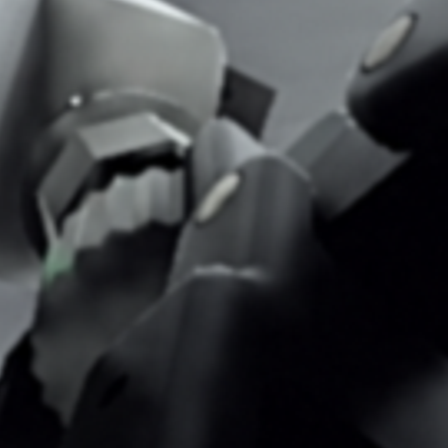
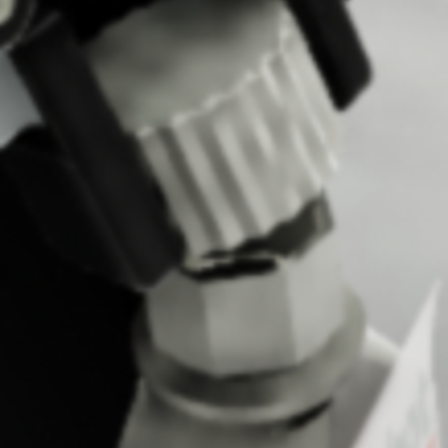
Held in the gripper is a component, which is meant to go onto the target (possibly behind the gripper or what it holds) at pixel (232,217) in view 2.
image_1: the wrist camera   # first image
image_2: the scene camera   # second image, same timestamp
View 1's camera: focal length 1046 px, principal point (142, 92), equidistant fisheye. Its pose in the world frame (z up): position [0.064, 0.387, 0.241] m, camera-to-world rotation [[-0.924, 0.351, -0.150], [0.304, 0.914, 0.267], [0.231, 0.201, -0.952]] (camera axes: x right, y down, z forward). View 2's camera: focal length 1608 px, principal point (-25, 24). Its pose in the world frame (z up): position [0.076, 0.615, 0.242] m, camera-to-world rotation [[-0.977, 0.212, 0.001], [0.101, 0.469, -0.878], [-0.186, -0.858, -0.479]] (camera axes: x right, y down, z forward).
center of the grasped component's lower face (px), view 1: (172, 290)
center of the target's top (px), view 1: (154, 237)
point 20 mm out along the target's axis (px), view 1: (195, 292)
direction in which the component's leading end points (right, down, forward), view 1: [0.03, -0.21, 0.98]
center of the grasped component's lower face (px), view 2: (220, 174)
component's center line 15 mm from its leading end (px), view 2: (176, 80)
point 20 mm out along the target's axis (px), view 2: (214, 90)
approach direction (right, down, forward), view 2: [0.19, 0.86, 0.48]
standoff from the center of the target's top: 9.8 mm
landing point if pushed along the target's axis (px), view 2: (228, 235)
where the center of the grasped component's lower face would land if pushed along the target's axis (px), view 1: (153, 263)

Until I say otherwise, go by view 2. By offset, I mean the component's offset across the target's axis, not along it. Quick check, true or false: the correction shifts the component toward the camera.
False

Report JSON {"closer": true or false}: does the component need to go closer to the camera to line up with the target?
{"closer": false}

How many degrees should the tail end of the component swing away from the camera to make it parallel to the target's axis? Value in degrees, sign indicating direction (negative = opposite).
-2

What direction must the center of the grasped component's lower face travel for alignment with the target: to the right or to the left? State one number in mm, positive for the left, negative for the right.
-0.7

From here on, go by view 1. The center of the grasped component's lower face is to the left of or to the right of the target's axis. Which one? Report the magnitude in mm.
left, 0.1 mm
